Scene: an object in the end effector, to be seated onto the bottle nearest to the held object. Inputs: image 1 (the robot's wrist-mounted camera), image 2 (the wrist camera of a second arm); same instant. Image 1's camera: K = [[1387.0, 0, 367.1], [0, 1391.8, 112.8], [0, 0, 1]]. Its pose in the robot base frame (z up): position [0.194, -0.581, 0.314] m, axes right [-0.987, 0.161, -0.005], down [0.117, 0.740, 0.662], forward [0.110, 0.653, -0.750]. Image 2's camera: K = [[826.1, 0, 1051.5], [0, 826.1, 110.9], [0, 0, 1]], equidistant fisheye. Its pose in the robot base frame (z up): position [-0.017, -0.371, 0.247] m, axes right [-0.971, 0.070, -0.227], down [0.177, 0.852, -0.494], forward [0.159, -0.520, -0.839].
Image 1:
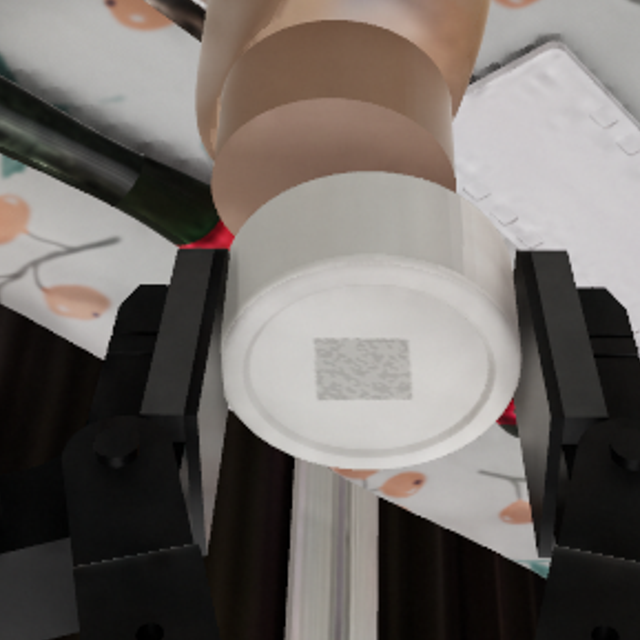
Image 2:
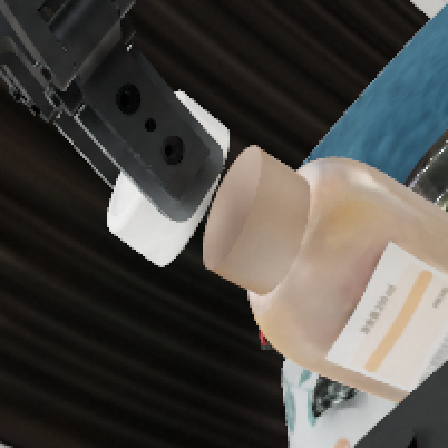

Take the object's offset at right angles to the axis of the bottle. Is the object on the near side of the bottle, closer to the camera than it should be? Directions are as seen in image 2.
Yes
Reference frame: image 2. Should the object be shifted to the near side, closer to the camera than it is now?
No
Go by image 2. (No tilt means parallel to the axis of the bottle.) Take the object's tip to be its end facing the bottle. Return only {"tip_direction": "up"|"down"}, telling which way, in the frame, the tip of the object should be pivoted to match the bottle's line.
{"tip_direction": "up"}
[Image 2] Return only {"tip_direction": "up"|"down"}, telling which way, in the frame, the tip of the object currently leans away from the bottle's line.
{"tip_direction": "down"}
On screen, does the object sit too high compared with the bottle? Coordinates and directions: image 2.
No
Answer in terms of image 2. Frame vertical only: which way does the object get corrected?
Toward the top
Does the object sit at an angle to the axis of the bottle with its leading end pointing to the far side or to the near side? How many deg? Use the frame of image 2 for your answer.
0°
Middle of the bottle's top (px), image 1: [333, 192]
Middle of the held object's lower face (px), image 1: [368, 281]
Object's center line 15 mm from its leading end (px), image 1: [369, 359]
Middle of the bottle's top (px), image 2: [230, 206]
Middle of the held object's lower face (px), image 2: [190, 195]
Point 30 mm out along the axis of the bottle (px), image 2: [146, 153]
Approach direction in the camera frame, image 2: [0.23, 0.49, 0.84]
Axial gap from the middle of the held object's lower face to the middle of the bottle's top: 14.4 mm
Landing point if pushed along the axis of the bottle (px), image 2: [231, 219]
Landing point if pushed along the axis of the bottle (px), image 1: [368, 209]
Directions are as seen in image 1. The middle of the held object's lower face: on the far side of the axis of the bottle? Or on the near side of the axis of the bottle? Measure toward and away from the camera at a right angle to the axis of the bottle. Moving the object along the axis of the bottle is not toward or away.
Far side
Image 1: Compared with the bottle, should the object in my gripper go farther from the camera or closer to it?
It should go closer to the camera.
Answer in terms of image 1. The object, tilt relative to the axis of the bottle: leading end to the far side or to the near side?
Far side
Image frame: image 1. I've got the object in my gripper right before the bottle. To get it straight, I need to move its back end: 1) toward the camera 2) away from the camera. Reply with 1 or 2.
2
